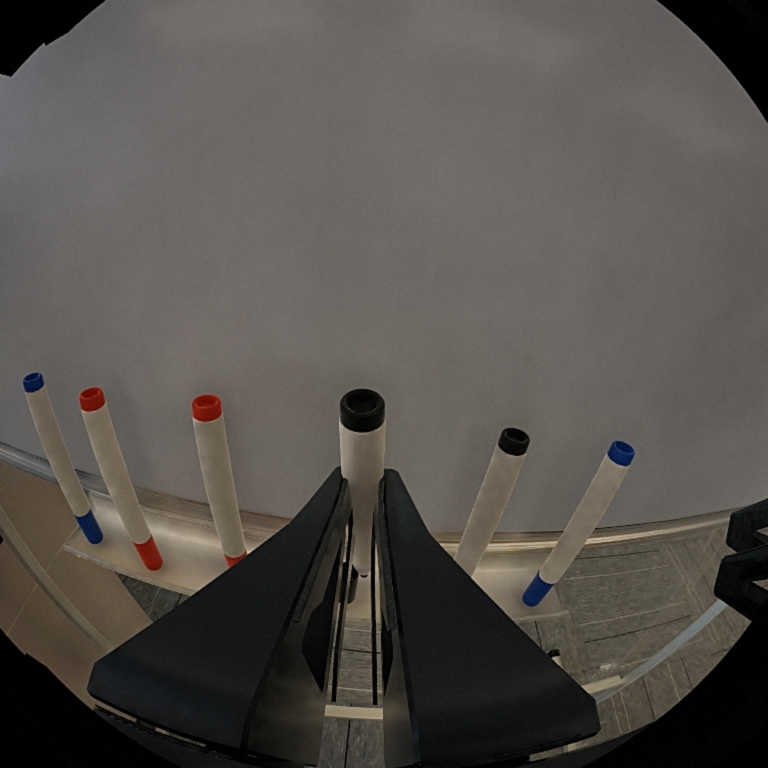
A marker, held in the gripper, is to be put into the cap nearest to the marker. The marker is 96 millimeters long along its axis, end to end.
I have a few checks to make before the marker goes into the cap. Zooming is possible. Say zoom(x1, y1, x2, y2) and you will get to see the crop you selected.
zoom(310, 520, 420, 630)
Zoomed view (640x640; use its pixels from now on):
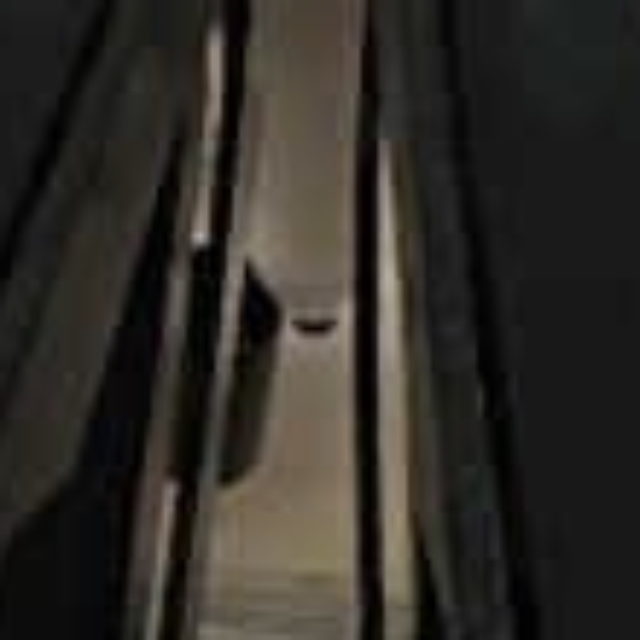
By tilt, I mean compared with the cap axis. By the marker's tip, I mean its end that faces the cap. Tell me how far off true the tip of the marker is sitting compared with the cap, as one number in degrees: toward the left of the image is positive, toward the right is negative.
-4°
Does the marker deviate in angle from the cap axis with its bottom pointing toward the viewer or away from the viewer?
Away
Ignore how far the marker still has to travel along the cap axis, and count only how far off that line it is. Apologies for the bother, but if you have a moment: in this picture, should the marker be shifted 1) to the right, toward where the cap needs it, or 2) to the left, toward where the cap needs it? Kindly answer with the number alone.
2
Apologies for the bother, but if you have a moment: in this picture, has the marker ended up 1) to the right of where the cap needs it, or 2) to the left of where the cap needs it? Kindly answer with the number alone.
1
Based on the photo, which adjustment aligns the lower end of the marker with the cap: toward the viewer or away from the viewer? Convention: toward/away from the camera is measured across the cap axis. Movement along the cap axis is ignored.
Away
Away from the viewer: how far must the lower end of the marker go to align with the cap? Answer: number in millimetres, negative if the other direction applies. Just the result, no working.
3
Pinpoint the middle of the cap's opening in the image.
(213, 298)
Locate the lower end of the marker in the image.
(314, 327)
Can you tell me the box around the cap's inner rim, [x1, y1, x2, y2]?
[152, 250, 273, 348]
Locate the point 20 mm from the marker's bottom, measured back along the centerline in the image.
(312, 212)
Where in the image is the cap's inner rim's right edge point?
(274, 306)
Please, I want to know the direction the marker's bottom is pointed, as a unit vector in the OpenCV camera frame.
[-0.04, 0.80, 0.61]
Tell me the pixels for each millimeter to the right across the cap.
13.6
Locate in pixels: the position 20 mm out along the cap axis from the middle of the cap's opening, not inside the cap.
(226, 142)
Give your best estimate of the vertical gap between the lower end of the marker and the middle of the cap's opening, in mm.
3
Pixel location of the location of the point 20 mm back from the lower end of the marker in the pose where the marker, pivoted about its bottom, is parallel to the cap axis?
(337, 170)
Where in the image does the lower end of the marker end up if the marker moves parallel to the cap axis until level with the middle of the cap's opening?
(311, 345)
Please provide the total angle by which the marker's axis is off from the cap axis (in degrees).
11
